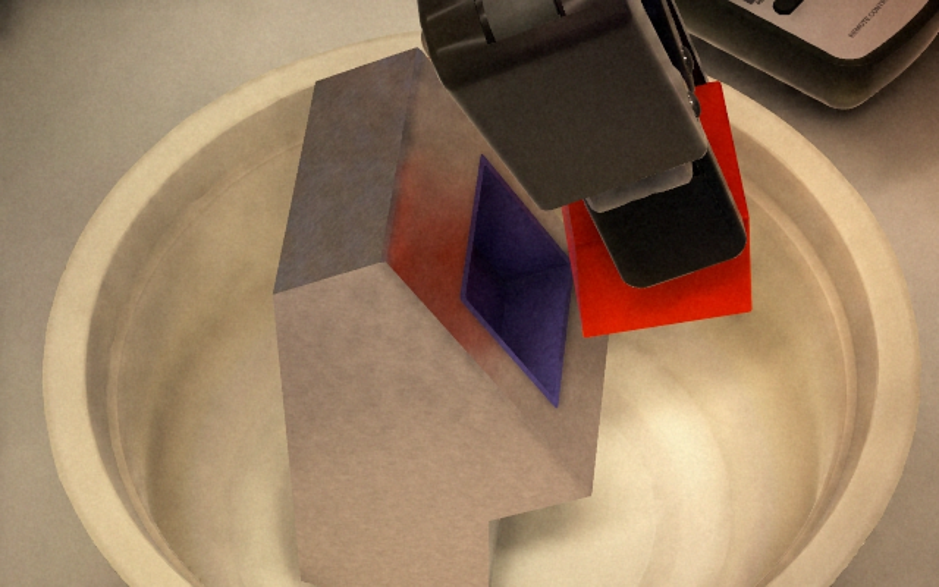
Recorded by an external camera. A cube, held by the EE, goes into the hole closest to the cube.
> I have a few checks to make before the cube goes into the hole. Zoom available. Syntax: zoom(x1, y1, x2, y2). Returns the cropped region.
zoom(300, 0, 850, 550)
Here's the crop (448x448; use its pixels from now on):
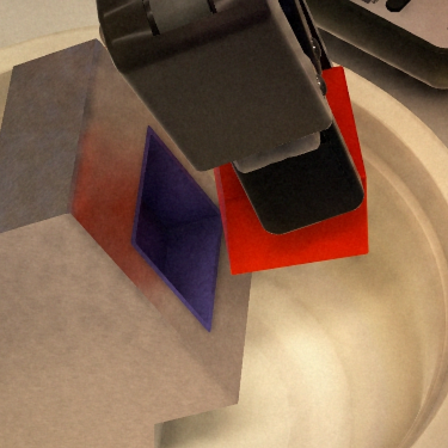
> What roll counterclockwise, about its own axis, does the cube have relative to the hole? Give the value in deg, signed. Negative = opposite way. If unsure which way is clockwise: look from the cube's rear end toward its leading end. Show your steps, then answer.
Across its leading end, its midline runs from (208, 126) to (228, 239)
Matched to the hole, that would run from (209, 133) to (227, 232)
So it's rolled about 9° counterclockwise
Answer: 9
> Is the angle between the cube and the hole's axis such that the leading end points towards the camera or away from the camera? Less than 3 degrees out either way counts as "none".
towards
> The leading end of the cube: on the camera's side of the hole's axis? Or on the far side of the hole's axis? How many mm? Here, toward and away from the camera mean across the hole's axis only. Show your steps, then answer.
Leading end at (218, 182), hole at (179, 228)
Gap along the axis ≈ 13.2 mm
Pushed straight in, it lands at (164, 197)
Its miss has a component of 5.0 px towards the camera
Scale that way ≈ 2.08 px/mm
Offset = 5.0 / 2.08 = 2.4 mm
Answer: 2.4 mm to the camera's side
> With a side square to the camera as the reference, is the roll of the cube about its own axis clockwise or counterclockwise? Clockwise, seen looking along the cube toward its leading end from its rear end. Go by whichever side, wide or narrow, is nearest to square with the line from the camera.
clockwise
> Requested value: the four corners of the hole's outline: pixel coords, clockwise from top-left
(150, 133), (220, 216), (207, 324), (134, 242)
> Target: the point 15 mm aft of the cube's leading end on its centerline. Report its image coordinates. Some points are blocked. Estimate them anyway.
(288, 171)
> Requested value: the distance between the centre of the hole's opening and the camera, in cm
50.0 cm
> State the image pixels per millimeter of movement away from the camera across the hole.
2.1
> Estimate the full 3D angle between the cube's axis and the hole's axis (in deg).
28
